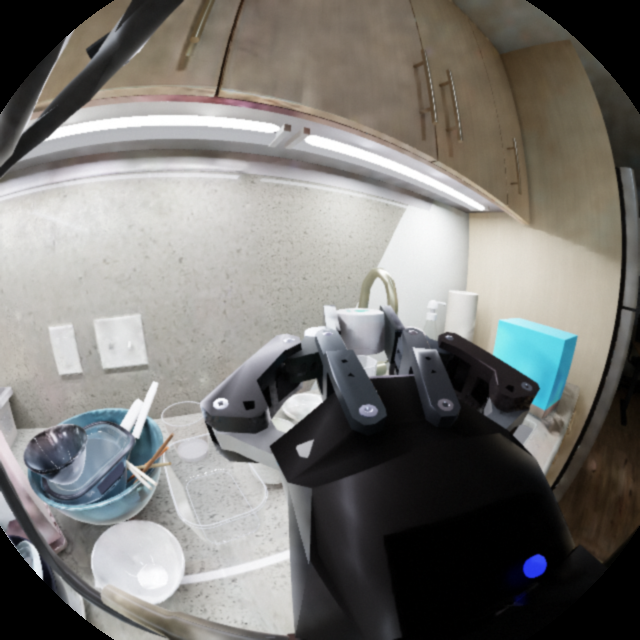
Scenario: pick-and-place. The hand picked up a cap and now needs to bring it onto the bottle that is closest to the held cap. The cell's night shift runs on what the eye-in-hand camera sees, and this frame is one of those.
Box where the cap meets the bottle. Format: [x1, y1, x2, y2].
[290, 290, 400, 400]
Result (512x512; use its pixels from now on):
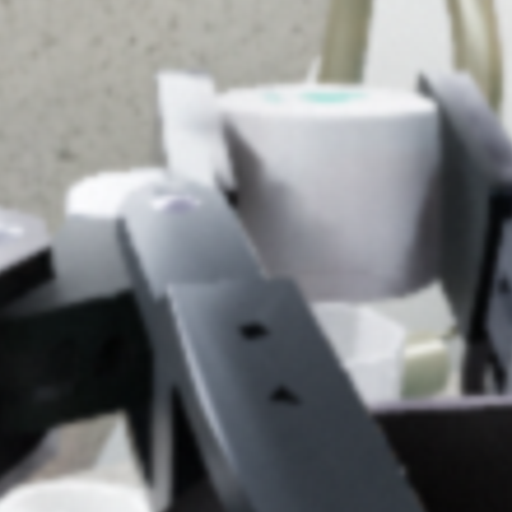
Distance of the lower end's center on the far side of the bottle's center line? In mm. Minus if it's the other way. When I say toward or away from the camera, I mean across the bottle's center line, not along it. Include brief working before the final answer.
Lower end at (320,270), bottle at (315,331)
Gap along the axis ≈ 12.7 mm
Pushed straight on, it lands at (314,357)
Its miss has a component of 25.1 px nearer to the camera
Scale that way ≈ 2.65 px/mm
Offset = 25.1 / 2.65 = 9.5 mm
Final answer: -9.5
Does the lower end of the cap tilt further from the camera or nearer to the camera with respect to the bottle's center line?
Nearer
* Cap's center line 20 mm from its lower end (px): (325,123)
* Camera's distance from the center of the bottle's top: 17.9 cm
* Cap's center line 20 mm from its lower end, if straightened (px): (328,125)
